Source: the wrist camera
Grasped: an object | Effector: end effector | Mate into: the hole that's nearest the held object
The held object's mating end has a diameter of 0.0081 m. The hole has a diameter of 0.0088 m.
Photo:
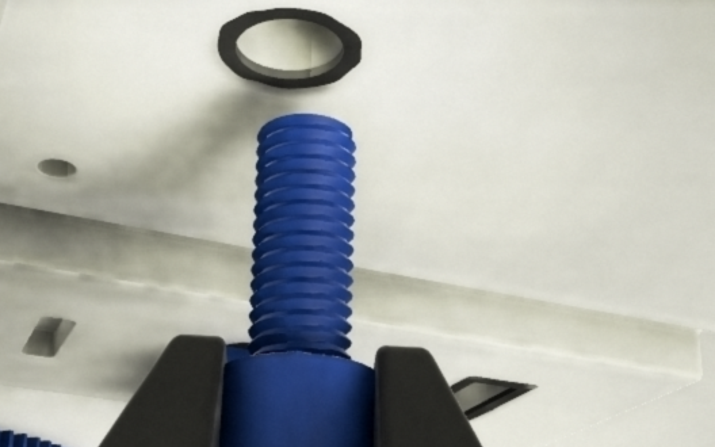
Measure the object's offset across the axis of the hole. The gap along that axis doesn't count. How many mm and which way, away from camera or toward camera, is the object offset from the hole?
3.7 mm away from the camera.
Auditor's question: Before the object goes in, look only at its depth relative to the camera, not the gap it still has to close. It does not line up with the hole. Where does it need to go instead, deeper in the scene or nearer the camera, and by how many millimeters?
Nearer the camera, 3.7 mm
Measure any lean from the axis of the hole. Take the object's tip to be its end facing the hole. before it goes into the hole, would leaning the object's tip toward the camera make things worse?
yes
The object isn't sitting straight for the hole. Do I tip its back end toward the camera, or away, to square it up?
Toward
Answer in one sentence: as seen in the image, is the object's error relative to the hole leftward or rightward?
Its error is rightward.
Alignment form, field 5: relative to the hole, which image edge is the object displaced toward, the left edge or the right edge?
Right edge
